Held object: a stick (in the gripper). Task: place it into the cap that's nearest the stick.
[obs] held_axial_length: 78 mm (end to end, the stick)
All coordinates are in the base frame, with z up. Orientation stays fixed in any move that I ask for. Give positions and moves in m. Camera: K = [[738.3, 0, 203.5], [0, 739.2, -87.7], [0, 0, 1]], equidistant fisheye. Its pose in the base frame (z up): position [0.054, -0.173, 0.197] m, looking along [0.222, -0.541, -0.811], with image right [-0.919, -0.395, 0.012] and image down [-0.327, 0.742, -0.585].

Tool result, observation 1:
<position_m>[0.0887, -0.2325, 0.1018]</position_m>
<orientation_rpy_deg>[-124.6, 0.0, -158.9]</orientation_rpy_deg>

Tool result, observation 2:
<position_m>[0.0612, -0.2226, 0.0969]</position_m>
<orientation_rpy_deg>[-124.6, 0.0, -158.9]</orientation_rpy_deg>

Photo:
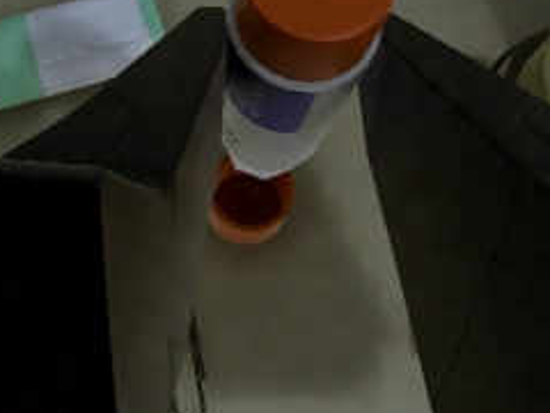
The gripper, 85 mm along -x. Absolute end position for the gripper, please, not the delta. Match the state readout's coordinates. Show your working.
Now at [0.0612, -0.2226, 0.0969]
Move by [-0.0850, 0.0000, 0.0000]
x: 0.0612 - 0.0850 = -0.0238
y: -0.2226 + 0.0000 = -0.2226
z: 0.0969 + 0.0000 = 0.0969
=> [-0.0238, -0.2226, 0.0969]
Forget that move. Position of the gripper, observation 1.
[0.0887, -0.2325, 0.1018]
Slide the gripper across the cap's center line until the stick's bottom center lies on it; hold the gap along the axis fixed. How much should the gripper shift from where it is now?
[-0.0007, 0.0034, 0.0000]
